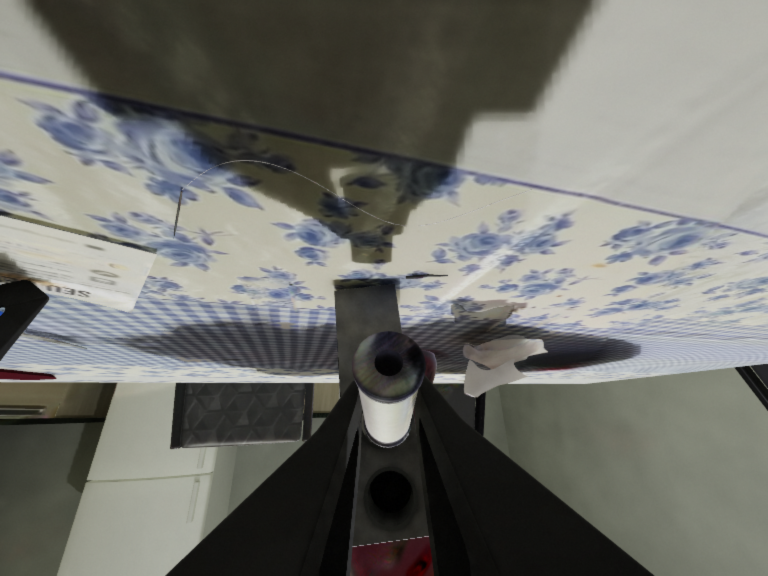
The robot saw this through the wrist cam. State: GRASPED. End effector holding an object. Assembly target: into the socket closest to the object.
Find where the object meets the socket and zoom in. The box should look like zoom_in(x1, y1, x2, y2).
zoom_in(300, 350, 500, 550)
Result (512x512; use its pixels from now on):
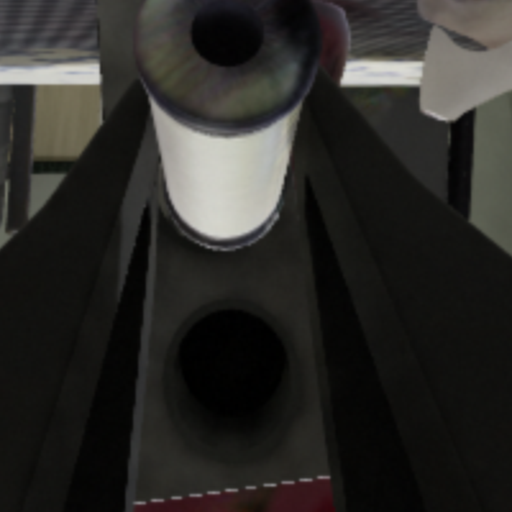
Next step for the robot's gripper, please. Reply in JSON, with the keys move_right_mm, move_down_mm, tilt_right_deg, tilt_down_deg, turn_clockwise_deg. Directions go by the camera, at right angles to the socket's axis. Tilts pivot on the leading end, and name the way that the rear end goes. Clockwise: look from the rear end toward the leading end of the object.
{"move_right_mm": -3.0, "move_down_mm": 0.7, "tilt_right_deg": -1, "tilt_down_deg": 16, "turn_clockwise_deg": 0}
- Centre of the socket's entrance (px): x=210, y=182
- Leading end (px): x=224, y=182
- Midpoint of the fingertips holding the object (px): x=225, y=101
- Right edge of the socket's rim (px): x=265, y=182
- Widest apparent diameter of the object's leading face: 130 px
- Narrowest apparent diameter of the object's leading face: 121 px
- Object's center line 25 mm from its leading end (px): x=225, y=134
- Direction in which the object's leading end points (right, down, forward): [0.00, 0.63, 0.78]
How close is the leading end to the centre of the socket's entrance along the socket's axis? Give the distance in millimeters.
Can't tell exactly from nearly end-on: probably 17 to 35 mm. A look from the side would settle it.
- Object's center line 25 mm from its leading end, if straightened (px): x=221, y=186
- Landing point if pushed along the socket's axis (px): x=226, y=179
